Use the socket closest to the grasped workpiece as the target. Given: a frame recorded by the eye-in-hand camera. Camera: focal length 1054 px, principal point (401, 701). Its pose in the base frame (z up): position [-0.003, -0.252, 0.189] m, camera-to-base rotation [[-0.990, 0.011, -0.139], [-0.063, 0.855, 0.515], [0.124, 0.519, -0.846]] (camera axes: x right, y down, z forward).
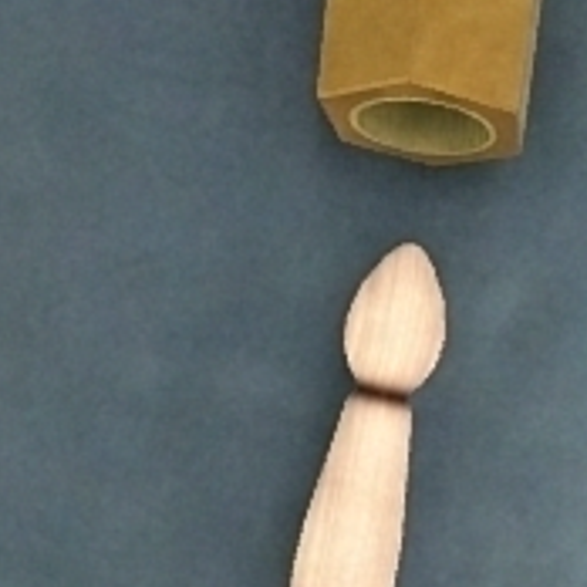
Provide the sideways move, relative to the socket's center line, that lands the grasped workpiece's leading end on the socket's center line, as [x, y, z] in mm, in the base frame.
[-0.4, 2.7, -7.1]
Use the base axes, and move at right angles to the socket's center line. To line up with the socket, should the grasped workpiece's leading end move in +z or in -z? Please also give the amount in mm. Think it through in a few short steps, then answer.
Move right ≈ -0.5 mm, along [-0.99, 0.06, 0.15]
Move away from the camera ≈ 7.5 mm, along [-0.12, 0.36, -0.92]
z: -0.5 × 0.15 + 7.5 × -0.92 = -7.0 mm
Answer: 7.0 mm -z
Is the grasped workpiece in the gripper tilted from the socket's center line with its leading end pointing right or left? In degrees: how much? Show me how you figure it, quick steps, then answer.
Leading end at (413, 243)
30 mm back along its center line: (369, 466)
If it were straight, that would be at (386, 470)
The difference has a component of 18.5 px left
At about 7.1 px/mm, that's 18.5 / 7.1 = 2.6 mm
Its rear end leans asin(2.6 / 30) = 5° that way, so its leading end points right
Answer: 5° right
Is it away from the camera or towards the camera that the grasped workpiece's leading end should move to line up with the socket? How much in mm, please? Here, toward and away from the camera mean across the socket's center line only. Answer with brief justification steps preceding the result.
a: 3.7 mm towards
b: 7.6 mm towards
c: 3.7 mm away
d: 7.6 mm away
Leading end at (413, 243), socket at (423, 128)
Gap along the axis ≈ 16.9 mm
Pushed straight in, it lands at (429, 107)
Its miss has a component of 21.1 px towards the camera
Scale that way ≈ 2.79 px/mm
Offset = 21.1 / 2.79 = 7.6 mm
Answer: d
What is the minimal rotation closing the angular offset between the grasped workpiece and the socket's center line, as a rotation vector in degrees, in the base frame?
[10, -2, 3]
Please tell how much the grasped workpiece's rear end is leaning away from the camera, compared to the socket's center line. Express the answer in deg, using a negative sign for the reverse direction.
+10
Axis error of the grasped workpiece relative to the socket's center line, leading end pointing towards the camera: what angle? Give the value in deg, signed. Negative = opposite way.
+10
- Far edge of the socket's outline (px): (420, 151)
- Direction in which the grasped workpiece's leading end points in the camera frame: [0.21, -0.92, -0.33]
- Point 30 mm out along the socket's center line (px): (397, 352)
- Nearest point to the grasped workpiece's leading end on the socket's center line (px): (408, 256)
